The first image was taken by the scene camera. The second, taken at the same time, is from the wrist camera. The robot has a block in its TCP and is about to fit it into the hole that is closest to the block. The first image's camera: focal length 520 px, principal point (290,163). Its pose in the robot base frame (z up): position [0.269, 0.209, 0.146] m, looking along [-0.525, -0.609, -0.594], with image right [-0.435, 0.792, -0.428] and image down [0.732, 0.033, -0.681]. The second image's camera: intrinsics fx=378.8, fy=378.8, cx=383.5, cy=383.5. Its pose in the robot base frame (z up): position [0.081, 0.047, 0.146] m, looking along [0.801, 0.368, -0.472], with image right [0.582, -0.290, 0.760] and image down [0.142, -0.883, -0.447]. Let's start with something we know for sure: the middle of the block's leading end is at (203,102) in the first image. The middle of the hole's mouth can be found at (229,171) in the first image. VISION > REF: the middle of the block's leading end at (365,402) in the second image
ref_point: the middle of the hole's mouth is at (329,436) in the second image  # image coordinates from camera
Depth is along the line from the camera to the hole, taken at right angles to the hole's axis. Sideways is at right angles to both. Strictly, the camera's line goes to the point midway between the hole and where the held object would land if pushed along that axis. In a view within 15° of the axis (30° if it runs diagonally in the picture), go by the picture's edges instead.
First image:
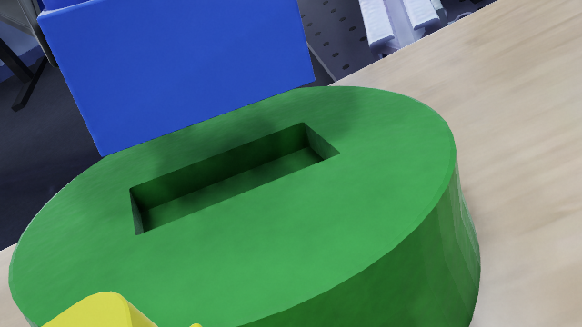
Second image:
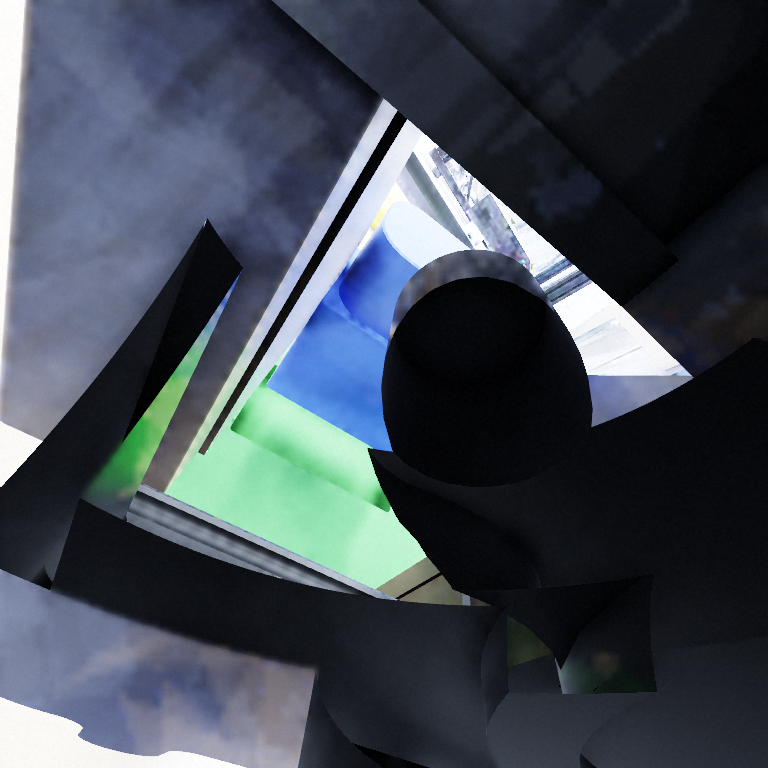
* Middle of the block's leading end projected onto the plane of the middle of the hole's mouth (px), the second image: (331,433)
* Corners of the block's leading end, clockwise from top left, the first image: (100,121), (282,58), (316,80), (101,158)
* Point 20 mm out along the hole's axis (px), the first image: (210,117)
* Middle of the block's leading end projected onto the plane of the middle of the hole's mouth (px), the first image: (228,174)
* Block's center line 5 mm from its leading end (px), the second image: (373,395)

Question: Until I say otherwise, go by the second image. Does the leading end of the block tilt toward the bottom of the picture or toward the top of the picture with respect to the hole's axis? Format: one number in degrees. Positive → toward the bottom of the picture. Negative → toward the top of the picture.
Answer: 0.8

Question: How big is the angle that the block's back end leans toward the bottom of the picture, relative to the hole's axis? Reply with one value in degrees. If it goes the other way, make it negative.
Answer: -0.8
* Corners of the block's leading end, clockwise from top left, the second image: (302,326), (440,414), (431,482), (265,386)
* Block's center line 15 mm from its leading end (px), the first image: (187,55)

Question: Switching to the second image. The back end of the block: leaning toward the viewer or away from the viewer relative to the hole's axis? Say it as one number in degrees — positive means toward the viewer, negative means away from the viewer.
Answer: -0.9

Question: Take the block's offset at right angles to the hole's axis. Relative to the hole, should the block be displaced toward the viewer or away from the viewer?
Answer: Toward the viewer

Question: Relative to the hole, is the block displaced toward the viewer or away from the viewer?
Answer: Away from the viewer
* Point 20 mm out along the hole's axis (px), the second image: (354,412)
